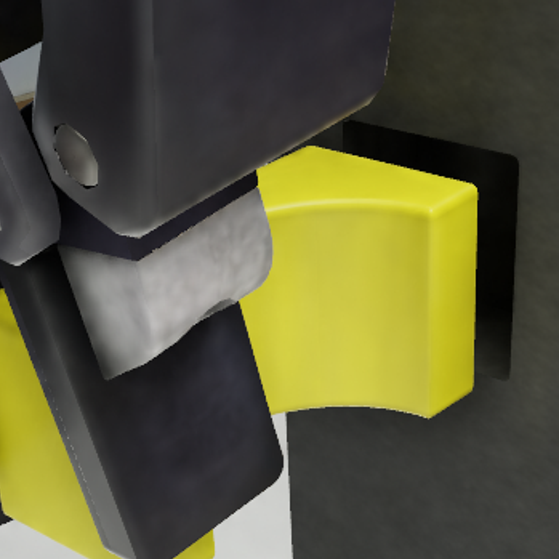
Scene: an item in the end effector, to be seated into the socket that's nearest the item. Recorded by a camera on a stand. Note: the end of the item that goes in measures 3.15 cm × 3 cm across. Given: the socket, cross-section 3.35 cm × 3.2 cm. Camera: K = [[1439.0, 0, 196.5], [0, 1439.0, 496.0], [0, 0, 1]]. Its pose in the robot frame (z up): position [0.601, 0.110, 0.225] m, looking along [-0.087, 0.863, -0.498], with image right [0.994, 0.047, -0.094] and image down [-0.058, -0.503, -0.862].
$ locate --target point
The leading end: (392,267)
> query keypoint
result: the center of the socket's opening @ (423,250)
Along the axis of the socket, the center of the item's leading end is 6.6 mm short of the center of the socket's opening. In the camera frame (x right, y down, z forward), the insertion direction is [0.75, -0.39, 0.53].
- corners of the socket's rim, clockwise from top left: (339,113), (519,157), (509,390), (343,327)
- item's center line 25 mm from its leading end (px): (268,336)
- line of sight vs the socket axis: 45.9°
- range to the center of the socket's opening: 20.8 cm
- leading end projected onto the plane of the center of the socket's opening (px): (424,253)

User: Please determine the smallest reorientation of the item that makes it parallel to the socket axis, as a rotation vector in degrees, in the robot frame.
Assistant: [-2, 2, -3]

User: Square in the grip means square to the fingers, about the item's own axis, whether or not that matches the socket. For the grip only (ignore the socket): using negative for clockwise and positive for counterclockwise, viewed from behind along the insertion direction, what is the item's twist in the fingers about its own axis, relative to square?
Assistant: -7.8°

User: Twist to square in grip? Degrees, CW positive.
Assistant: -7.8°

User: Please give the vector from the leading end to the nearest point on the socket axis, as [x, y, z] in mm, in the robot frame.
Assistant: [-0.1, 0.1, 0.4]

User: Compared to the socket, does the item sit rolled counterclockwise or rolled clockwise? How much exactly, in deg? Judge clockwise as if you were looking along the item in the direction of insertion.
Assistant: 1.5° clockwise

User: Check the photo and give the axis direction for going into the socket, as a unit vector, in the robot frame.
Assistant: [0.73, 0.69, 0.00]

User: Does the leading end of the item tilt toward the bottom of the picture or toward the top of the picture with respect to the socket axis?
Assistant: up

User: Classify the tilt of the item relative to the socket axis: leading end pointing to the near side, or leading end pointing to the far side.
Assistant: far side

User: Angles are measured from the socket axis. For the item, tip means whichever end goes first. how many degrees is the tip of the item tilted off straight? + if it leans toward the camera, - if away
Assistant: -1.5°

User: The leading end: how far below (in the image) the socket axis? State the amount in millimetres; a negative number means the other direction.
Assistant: +0.4

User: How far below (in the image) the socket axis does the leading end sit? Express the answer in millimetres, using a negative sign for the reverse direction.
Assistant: +0.4
